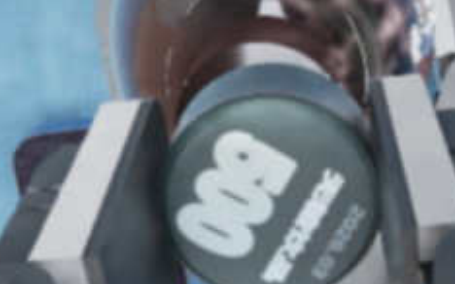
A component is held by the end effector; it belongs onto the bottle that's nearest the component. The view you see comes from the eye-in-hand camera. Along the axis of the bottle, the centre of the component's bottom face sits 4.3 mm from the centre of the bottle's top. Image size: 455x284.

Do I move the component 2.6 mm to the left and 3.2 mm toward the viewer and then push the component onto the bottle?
Yes. It's already straight, so go ahead.

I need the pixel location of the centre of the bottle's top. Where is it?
x=260, y=125

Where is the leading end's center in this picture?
x=274, y=160

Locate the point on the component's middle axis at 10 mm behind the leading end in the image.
x=272, y=188

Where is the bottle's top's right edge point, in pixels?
x=345, y=136

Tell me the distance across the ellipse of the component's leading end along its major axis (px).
202 px

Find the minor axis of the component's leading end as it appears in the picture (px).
188 px

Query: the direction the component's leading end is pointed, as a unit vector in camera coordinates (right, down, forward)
[-0.02, -0.35, 0.94]

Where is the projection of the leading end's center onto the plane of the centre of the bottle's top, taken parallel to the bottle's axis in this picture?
x=275, y=149

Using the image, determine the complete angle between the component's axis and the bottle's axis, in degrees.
0°
